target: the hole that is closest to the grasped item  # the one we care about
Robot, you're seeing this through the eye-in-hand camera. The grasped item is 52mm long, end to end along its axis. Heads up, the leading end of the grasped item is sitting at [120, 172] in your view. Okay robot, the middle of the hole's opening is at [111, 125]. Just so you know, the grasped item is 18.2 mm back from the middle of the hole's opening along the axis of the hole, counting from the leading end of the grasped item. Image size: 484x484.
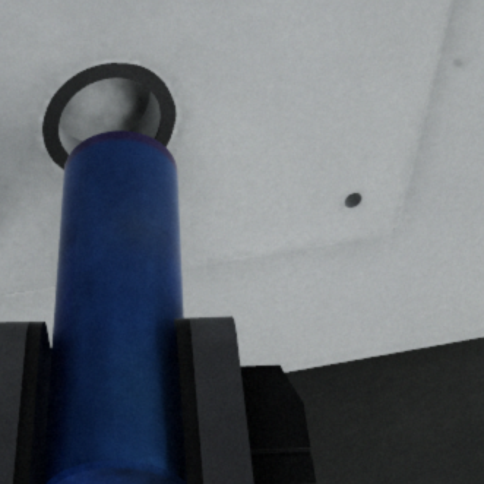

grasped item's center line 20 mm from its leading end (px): [119, 277]
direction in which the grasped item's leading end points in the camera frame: [0.00, -0.77, 0.64]
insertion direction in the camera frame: [-0.21, -0.68, 0.70]
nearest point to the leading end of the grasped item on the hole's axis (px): [134, 193]
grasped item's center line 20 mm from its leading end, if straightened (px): [151, 263]
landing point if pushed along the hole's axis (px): [98, 104]
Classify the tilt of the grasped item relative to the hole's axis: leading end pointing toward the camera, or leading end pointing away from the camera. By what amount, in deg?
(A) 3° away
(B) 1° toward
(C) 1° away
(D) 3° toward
D
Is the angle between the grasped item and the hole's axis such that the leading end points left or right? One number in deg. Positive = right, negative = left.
13
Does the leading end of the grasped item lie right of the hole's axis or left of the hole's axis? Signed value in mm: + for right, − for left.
-0.8
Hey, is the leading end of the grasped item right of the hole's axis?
no
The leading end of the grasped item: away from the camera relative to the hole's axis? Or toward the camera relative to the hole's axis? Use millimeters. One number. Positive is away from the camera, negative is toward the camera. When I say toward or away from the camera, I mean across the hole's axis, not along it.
-4.6
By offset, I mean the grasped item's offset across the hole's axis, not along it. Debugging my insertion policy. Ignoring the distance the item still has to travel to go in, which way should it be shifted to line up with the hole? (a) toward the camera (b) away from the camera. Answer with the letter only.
b
